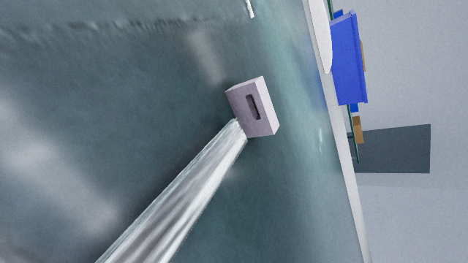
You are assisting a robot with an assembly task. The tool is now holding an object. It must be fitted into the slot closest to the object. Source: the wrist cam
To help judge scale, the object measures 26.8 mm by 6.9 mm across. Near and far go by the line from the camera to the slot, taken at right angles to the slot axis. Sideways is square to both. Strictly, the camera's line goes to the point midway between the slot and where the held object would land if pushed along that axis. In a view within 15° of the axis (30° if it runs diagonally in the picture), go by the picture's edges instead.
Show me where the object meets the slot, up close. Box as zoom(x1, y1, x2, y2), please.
zoom(130, 80, 280, 230)
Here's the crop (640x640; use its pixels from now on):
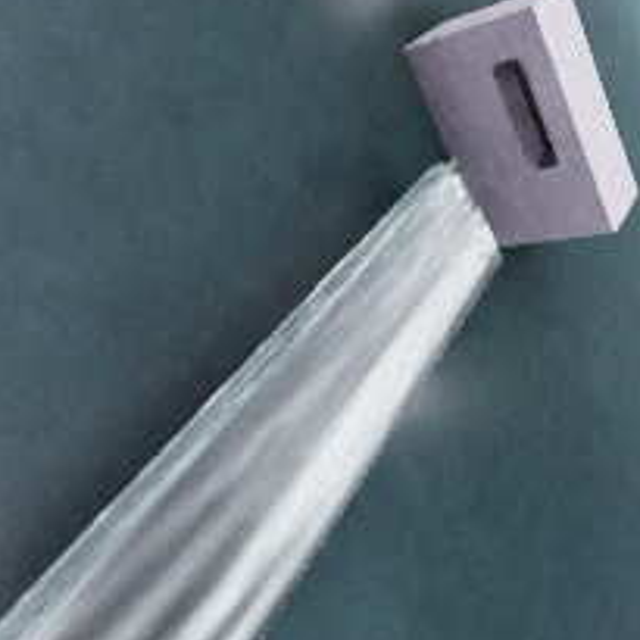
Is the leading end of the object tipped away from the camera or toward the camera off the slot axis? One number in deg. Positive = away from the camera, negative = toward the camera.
4
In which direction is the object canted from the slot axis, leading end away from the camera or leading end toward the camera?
away
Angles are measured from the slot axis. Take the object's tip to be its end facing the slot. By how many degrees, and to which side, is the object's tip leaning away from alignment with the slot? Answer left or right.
2 degrees, left
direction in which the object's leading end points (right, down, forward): [0.39, -0.48, 0.78]
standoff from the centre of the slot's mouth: 24 mm
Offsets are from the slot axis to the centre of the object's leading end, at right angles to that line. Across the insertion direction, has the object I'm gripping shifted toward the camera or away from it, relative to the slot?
It has shifted away from the camera.
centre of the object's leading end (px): (468, 212)
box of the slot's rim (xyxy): [489, 56, 559, 171]
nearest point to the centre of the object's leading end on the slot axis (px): (481, 161)
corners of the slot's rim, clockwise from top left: (489, 65), (519, 56), (559, 165), (530, 171)
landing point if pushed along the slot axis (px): (511, 164)
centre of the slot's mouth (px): (525, 116)
